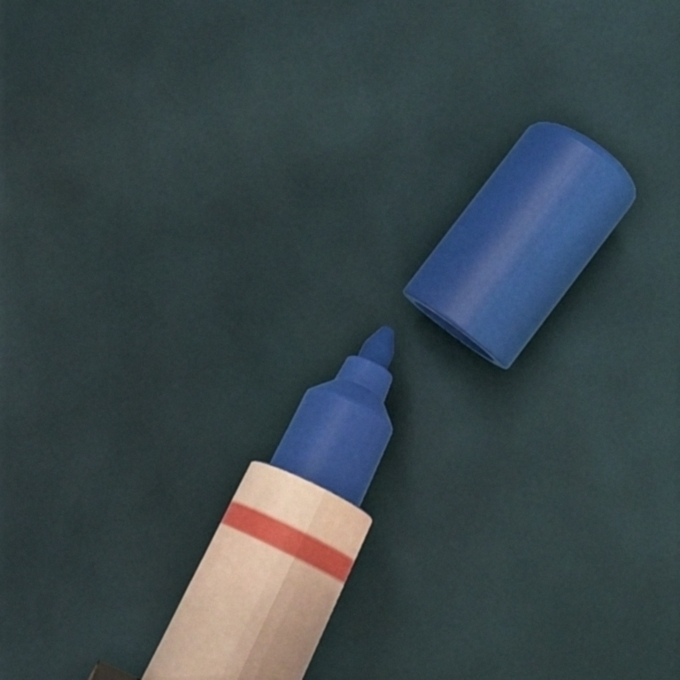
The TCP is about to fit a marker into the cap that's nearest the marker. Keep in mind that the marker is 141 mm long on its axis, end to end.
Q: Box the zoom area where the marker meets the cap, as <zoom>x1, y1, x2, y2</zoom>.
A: <zoom>200, 170, 580, 550</zoom>
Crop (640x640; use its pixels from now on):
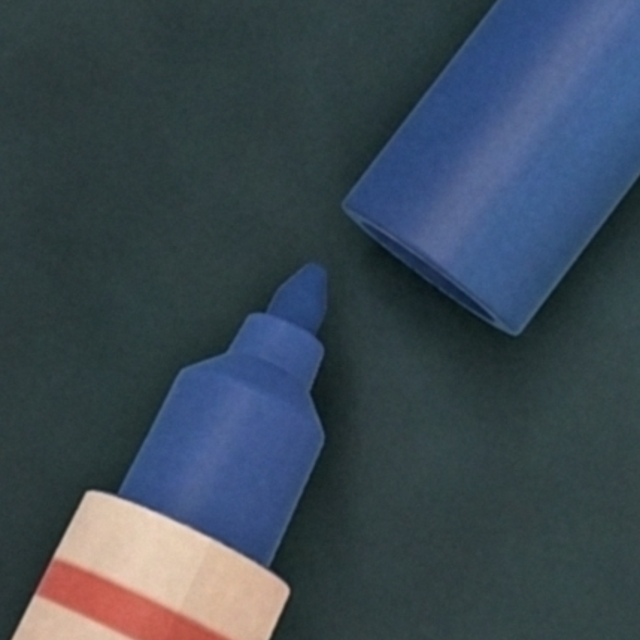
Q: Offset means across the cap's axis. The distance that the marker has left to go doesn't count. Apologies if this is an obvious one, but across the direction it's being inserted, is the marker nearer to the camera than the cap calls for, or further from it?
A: nearer
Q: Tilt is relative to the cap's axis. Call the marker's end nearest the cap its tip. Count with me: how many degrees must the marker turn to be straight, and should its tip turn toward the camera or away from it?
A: 18 degrees, toward the camera.
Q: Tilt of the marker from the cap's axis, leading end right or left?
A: Left
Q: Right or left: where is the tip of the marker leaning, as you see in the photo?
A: left
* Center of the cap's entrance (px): [427, 271]
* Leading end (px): [318, 266]
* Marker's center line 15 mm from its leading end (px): [244, 422]
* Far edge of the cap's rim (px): [421, 273]
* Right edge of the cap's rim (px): [492, 320]
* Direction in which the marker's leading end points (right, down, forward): [0.42, -0.86, 0.29]
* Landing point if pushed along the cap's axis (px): [356, 215]
